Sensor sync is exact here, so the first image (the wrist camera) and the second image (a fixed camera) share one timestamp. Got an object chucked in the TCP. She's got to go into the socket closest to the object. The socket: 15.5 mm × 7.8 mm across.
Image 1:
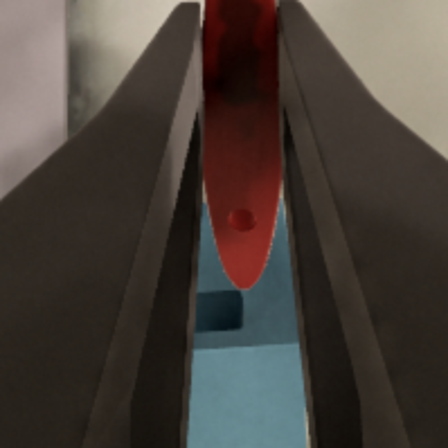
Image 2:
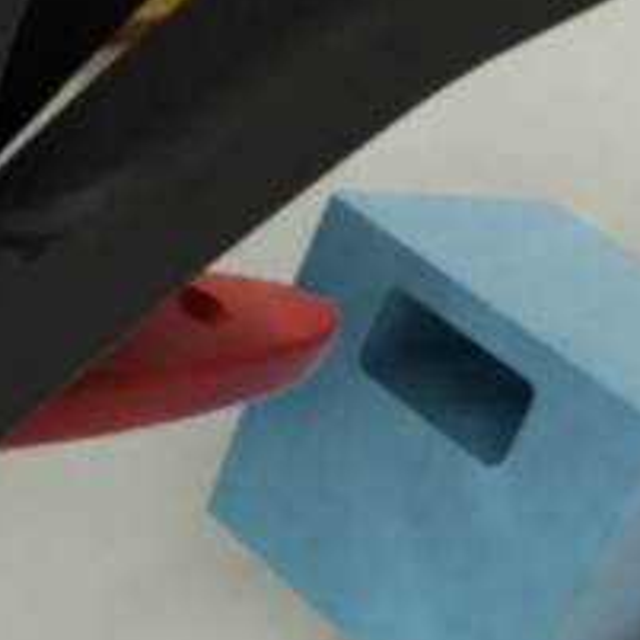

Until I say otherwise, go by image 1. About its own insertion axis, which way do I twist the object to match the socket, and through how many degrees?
Counterclockwise, through 7 degrees.
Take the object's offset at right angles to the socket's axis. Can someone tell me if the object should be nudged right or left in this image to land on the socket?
It should be nudged left.
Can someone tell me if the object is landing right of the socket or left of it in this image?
It's landing right of it.
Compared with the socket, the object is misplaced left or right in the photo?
Right
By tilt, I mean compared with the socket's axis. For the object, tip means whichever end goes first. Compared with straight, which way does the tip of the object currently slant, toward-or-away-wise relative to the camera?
Away from the camera
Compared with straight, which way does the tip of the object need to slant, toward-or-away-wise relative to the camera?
Toward the camera
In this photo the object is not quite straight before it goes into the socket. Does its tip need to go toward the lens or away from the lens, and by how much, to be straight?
Toward the lens, 3°
